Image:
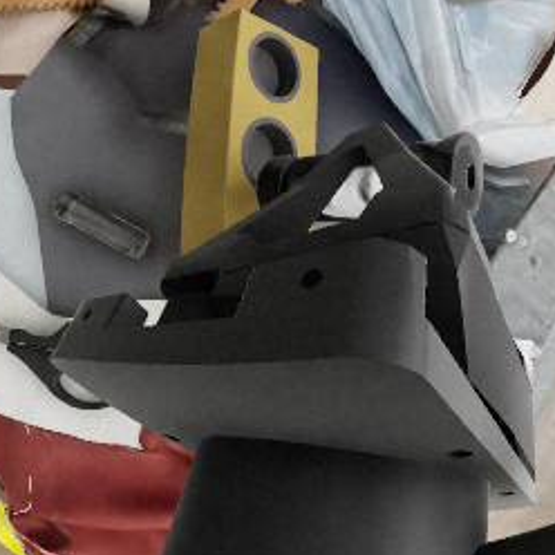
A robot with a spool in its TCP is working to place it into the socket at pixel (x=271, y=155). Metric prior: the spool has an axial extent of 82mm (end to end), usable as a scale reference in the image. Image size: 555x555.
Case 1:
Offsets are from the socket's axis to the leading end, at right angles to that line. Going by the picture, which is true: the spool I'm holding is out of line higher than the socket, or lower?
lower

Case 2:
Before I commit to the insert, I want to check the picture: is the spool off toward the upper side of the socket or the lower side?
It's off toward the lower side in the picture.

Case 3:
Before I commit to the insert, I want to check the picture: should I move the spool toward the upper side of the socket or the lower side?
Move it toward the upper side in the picture.

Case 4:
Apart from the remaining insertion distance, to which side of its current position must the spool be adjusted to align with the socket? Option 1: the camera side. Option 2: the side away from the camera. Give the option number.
2

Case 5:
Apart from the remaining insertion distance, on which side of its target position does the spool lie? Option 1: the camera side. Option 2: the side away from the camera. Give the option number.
1

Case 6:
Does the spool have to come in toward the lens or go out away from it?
out

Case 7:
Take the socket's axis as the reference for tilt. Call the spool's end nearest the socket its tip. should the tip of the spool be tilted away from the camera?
no
